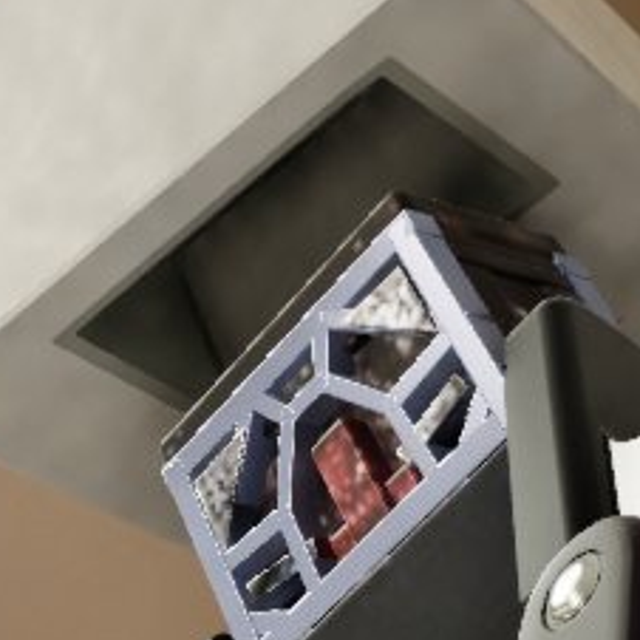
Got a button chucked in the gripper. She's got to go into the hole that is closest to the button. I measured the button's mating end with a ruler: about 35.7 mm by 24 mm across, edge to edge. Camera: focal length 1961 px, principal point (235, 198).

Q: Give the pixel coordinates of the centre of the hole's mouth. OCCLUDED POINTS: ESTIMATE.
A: (310, 260)
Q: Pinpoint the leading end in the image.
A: (353, 338)
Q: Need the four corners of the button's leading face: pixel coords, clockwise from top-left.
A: (398, 176), (555, 232), (314, 476), (149, 445)
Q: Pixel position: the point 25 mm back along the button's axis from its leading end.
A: (479, 561)
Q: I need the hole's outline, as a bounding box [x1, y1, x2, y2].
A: [70, 66, 539, 426]
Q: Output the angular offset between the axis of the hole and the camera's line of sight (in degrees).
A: 51°
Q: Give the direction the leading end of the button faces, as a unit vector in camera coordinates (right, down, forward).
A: [-0.38, -0.69, 0.61]
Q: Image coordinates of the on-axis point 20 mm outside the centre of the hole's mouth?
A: (392, 430)
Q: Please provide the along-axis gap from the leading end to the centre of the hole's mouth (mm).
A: 3.9 mm
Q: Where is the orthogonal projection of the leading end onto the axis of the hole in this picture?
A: (325, 291)
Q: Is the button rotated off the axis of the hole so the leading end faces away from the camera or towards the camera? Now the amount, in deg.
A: Towards, 4°
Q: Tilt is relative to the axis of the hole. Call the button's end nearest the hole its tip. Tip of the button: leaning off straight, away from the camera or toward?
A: Toward
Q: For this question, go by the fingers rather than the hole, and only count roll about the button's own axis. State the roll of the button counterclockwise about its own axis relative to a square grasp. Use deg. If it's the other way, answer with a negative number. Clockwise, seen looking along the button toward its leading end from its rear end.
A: -1
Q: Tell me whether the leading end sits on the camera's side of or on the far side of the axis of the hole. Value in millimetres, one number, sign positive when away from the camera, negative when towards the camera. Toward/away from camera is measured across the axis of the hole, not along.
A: 7.9
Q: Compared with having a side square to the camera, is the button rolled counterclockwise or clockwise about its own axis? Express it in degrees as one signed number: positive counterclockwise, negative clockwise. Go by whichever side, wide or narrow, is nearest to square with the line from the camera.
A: 29
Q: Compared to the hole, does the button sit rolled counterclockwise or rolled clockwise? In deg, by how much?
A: Counterclockwise, 11°
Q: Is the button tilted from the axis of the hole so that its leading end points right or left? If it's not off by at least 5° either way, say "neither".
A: neither
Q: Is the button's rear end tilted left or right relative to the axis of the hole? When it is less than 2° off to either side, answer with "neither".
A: Right
